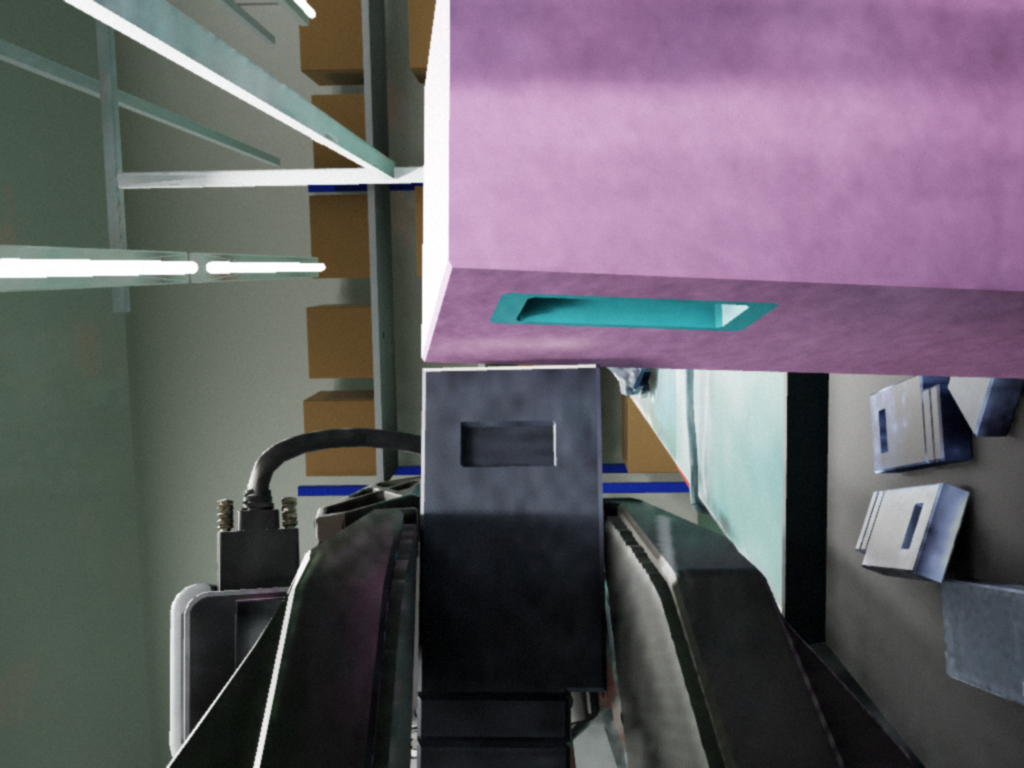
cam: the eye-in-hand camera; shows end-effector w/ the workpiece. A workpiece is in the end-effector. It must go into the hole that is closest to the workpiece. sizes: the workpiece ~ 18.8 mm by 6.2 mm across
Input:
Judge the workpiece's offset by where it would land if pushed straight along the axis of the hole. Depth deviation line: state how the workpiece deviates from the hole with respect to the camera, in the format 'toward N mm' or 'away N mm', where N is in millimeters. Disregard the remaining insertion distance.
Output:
away 14.2 mm
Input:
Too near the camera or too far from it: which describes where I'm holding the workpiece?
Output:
Too far from it.
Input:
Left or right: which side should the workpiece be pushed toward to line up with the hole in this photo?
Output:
right
